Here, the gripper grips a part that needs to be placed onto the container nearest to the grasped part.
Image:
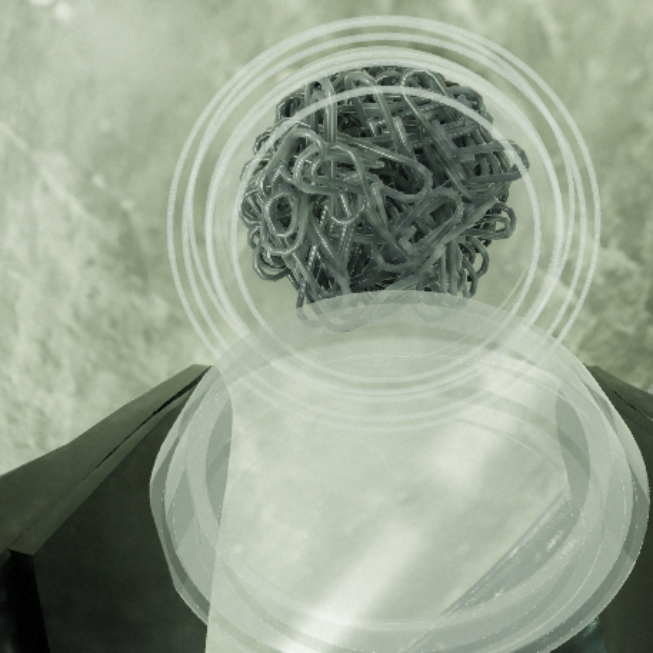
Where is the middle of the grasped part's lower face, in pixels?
[398, 501]
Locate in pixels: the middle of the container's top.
[387, 248]
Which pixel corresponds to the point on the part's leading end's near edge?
[369, 289]
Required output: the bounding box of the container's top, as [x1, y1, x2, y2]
[205, 57, 566, 404]
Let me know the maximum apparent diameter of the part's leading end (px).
440
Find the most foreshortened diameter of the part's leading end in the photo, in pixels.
342
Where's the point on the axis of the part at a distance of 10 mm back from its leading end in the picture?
[401, 556]
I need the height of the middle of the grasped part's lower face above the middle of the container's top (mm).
15.6
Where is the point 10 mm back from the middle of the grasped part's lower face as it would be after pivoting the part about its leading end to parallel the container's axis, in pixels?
[406, 559]
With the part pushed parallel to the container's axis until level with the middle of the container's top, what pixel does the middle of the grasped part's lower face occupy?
[390, 431]
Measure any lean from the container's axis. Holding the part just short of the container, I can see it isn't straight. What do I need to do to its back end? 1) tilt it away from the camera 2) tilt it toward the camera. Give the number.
1
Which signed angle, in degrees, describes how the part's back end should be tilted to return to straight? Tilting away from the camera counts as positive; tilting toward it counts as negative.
+4°
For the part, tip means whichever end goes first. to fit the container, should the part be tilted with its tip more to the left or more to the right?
left
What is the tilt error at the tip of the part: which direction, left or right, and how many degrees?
Right, 3°
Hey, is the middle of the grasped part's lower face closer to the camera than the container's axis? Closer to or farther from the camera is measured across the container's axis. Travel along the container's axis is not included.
no
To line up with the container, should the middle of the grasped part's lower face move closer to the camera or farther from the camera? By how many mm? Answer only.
29.0 mm closer
